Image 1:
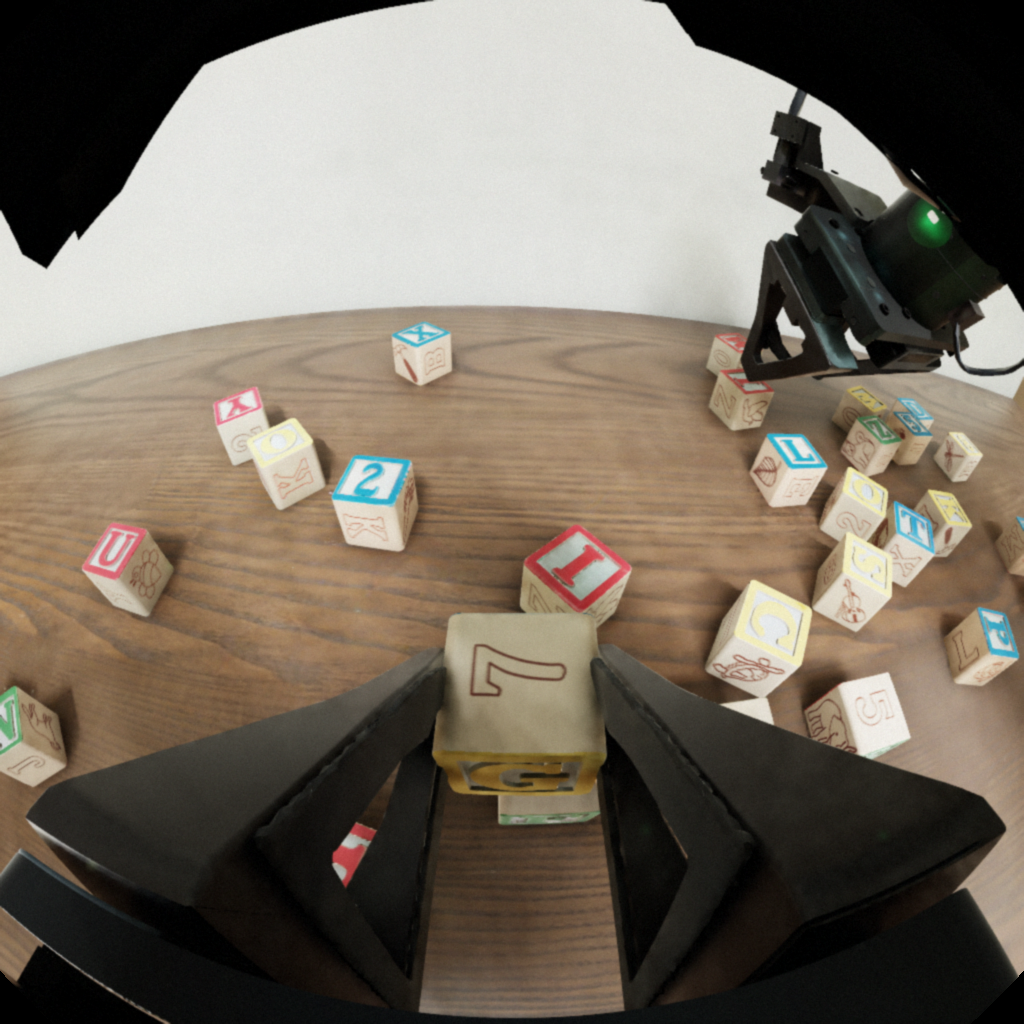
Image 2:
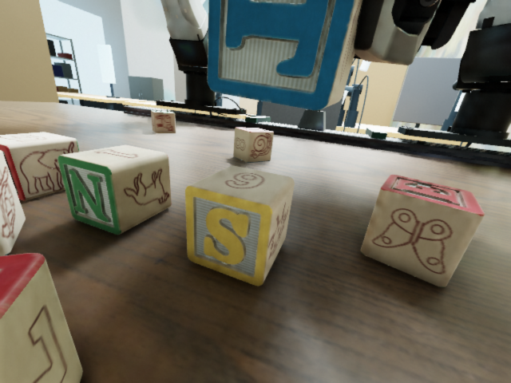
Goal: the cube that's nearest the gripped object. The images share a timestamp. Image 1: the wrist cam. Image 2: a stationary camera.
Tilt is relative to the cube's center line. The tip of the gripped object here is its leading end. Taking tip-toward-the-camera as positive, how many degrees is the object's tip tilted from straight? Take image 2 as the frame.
-6 degrees
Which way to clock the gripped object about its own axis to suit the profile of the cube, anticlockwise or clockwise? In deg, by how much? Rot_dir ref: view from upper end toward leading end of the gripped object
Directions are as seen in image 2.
2° anticlockwise
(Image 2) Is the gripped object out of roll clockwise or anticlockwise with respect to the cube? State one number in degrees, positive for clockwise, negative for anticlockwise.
+2
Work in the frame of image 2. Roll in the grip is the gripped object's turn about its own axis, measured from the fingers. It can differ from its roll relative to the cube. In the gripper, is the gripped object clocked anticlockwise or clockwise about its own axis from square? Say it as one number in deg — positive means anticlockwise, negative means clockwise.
-1
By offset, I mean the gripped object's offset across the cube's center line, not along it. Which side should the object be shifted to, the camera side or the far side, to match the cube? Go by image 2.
The far side, 4.6 mm.
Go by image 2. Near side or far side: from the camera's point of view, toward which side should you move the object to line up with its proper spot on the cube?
Far side
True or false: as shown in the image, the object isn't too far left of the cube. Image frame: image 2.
True
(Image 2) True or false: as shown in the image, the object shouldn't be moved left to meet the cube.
False
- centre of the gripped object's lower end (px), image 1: (523, 735)
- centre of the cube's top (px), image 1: (551, 765)
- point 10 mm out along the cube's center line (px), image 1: (555, 757)
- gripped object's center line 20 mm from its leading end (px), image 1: (521, 701)
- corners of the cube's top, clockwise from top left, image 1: (500, 717), (595, 715), (604, 811), (501, 816)
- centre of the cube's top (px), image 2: (245, 180)
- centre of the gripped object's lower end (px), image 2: (281, 98)
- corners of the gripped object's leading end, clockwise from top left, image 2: (207, 91), (256, 91), (339, 104), (324, 112)
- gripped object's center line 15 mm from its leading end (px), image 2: (291, 36)
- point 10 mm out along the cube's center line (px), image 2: (248, 152)
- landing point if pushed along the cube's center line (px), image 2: (270, 187)
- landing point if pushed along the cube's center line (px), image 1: (517, 760)
